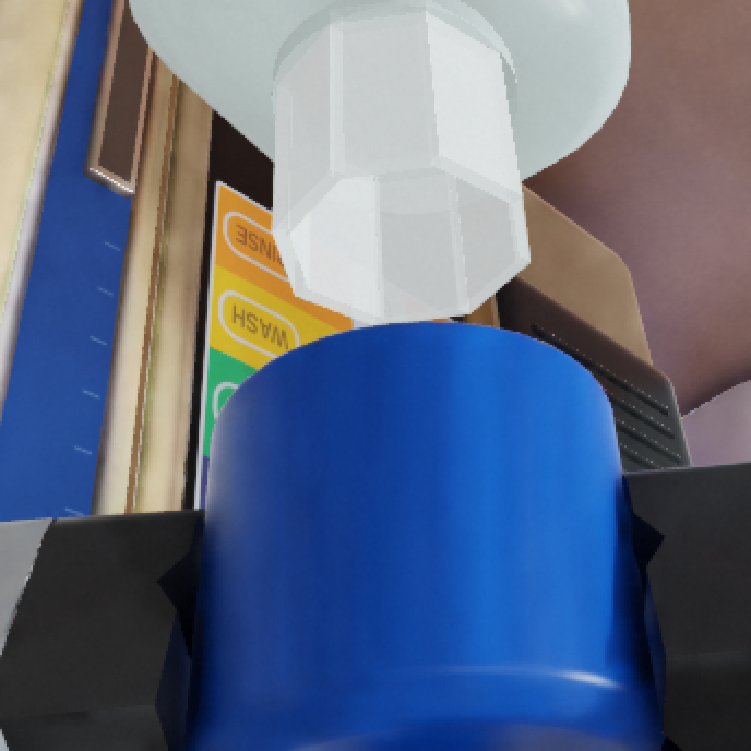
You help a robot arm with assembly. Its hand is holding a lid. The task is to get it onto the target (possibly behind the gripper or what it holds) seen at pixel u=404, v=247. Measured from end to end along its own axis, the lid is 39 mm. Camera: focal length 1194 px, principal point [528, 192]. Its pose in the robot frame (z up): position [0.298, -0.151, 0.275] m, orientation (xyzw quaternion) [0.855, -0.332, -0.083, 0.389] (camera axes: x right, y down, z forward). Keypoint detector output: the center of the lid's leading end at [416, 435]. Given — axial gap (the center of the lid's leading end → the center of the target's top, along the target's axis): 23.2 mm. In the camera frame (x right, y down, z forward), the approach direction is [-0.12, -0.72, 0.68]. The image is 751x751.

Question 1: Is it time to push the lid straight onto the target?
No. Shift the lid 6 mm to the far side. Then guide it straight on.
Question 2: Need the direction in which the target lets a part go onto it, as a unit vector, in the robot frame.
[0.00, 0.00, -1.00]
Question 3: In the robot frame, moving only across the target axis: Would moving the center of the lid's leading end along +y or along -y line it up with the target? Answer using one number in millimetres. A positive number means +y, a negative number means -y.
-4
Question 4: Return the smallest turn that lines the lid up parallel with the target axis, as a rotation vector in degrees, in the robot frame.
[0, 1, 0]
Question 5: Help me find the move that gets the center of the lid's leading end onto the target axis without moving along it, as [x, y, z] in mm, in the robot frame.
[-3.7, -4.1, 0.0]
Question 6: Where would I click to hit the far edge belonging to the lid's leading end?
[421, 529]
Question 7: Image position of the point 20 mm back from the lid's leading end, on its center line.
[427, 714]
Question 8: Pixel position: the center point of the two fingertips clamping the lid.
[424, 542]
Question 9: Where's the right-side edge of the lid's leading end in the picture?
[611, 422]
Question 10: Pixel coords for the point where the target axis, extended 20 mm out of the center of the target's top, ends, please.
[416, 438]
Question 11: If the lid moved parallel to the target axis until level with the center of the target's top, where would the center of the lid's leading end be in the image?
[402, 205]
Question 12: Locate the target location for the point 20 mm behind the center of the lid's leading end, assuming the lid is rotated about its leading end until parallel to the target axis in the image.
[433, 712]
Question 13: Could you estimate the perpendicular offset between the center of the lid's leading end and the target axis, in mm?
6 mm
